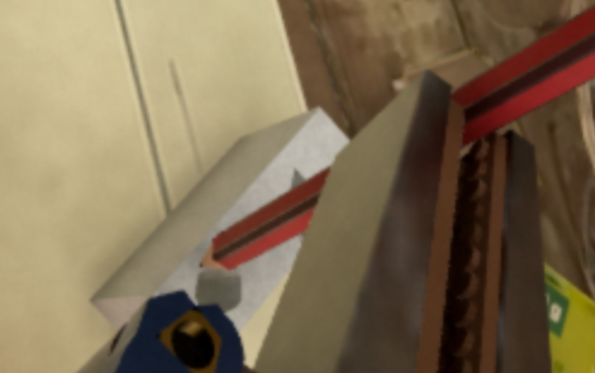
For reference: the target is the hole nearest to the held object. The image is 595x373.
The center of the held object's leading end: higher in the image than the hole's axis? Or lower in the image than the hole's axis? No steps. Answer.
Higher
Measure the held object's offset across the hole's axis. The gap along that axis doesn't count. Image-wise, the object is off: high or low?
High
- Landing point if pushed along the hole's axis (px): (198, 266)
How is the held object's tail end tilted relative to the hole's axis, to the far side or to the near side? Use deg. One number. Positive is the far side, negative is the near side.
+2
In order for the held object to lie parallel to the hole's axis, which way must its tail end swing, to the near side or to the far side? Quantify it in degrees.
Near side, 2°
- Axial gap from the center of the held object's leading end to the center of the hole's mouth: 0.9 mm
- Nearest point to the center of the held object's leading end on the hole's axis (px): (220, 288)
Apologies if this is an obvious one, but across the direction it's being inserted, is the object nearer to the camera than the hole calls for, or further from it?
nearer
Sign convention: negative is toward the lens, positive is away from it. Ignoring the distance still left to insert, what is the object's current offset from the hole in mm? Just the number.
-4.2
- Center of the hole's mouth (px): (219, 288)
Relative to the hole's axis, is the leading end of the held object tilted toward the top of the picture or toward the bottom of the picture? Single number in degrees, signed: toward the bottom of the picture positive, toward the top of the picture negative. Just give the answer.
+9
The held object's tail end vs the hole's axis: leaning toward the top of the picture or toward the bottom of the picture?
Up
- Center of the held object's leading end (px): (200, 265)
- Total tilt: 9°
